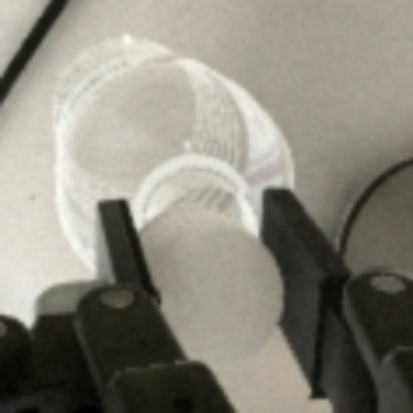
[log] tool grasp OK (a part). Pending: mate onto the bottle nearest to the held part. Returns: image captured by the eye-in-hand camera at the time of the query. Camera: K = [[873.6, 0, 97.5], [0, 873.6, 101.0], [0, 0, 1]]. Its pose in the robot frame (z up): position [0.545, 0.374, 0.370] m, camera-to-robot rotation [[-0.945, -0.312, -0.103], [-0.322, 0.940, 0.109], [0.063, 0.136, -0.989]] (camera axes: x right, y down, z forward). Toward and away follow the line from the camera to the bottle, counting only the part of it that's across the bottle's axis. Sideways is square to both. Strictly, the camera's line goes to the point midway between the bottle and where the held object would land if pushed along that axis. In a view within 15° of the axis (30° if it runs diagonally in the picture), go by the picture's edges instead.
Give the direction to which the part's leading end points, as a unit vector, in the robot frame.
[0.01, 0.08, -1.00]
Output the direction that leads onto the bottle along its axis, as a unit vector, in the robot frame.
[0.00, 0.00, -1.00]
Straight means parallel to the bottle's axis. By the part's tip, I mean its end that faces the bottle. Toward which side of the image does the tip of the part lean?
Left
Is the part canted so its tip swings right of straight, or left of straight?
Left
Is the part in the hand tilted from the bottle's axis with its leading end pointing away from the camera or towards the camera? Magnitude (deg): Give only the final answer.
2° away
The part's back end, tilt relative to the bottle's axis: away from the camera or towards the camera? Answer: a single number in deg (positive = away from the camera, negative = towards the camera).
-2
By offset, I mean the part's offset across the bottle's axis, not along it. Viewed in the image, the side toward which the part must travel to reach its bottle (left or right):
Right
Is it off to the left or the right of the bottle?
left
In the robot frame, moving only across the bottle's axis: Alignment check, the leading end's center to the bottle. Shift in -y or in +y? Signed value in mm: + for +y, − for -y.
-5
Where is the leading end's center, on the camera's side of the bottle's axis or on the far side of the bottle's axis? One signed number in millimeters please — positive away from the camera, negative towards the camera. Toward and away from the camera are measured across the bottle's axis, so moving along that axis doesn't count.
0
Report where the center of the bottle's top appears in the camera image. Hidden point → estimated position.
(206, 237)
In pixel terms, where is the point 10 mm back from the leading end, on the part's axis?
(202, 287)
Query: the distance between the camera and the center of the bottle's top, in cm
18.8 cm
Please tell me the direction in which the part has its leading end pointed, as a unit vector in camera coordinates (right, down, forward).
[-0.10, -0.07, 0.99]
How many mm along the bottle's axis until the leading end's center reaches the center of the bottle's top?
12 mm
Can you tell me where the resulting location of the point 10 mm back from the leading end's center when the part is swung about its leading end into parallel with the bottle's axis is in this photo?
(200, 290)
